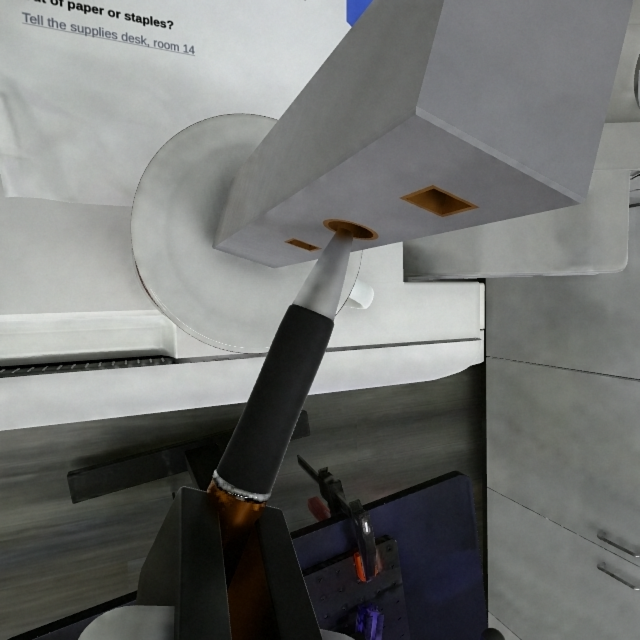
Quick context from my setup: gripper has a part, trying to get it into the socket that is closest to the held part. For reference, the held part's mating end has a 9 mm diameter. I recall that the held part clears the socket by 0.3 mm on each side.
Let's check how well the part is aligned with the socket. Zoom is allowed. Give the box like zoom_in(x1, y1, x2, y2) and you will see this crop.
zoom_in(230, 160, 450, 380)
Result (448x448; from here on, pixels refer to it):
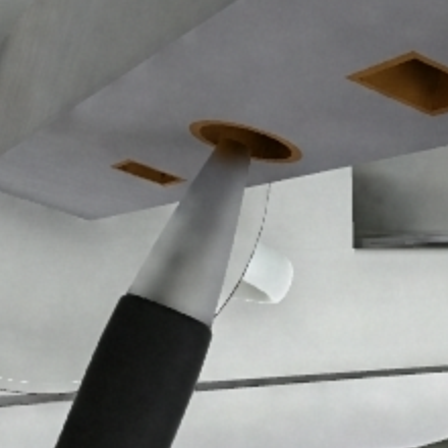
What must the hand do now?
Tilt the part's back end 7.3° right, pivoting on its leading end. Move the part 1 mm right. Then guide it straight in.
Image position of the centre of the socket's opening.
(245, 142)
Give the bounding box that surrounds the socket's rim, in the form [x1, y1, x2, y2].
[199, 124, 291, 159]
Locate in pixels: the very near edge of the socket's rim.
(249, 129)
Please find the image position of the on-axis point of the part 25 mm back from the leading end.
(142, 373)
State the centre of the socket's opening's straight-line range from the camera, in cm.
9.4 cm
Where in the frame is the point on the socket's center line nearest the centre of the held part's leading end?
(244, 147)
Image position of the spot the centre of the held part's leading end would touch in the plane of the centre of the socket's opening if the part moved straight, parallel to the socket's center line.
(237, 141)
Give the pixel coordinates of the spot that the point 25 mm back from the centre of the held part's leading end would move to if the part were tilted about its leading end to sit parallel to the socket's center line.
(172, 383)
